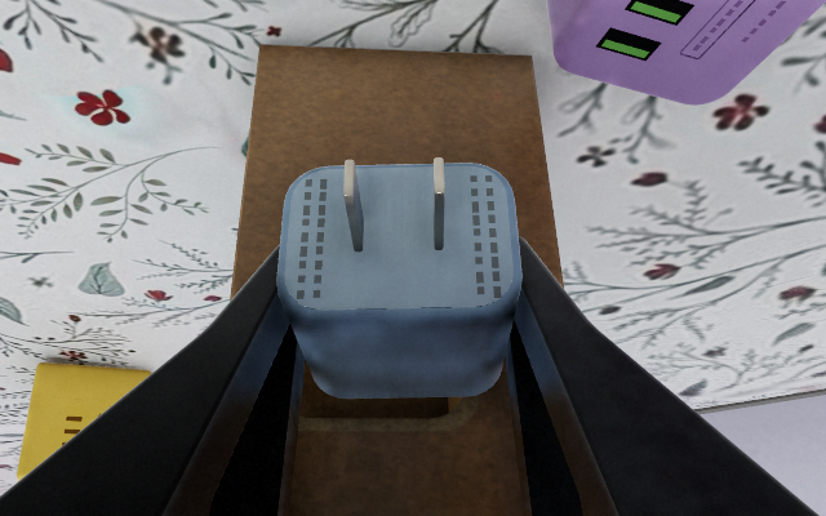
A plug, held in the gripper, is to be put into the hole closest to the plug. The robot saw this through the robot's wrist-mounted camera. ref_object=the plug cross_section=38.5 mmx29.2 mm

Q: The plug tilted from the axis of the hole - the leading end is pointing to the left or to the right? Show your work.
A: Leading end at (406, 332)
50 mm back along its center line: (395, 195)
If it were straight, that would be at (429, 194)
The difference has a component of 33.3 px to the left
At about 6.83 px/mm, that's 33.3 / 6.83 = 4.9 mm
Its rear end leans asin(4.9 / 50) = 6° that way, so its leading end points to the right
Final answer: Right

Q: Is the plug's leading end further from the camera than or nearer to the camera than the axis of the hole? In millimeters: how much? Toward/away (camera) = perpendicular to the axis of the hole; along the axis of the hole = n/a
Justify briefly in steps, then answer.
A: Leading end at (406, 332), hole at (371, 350)
Gap along the axis ≈ 7.7 mm
Pushed straight in, it lands at (404, 346)
Its miss has a component of 7.2 px further from the camera
Scale that way ≈ 4.32 px/mm
Offset = 7.2 / 4.32 = 1.7 mm
Final answer: 1.7 mm further

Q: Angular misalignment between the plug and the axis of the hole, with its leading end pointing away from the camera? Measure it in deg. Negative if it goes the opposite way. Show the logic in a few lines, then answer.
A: Leading end at (406, 332)
50 mm back along its center line: (395, 195)
If it were straight, that would be at (429, 194)
The difference has a component of 3.2 px nearer to the camera
At about 5.62 px/mm, that's 3.2 / 5.62 = 0.6 mm
Its rear end leans asin(0.6 / 50) = 1° that way, so its leading end points further from the camera
Final answer: 1

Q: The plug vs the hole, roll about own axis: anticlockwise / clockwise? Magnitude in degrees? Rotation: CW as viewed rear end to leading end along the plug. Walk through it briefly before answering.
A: Across its leading end, its midline runs from (313, 334) to (499, 330)
Matched to the hole, that would run from (313, 334) to (499, 329)
So it's rolled about 1° clockwise
Final answer: 1° clockwise

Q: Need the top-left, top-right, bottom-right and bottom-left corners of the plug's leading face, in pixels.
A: (317, 272), (494, 268), (504, 398), (309, 401)

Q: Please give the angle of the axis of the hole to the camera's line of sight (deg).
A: 22

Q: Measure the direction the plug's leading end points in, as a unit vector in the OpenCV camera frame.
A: [0.02, 0.49, 0.87]

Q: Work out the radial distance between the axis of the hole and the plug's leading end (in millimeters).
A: 7.0
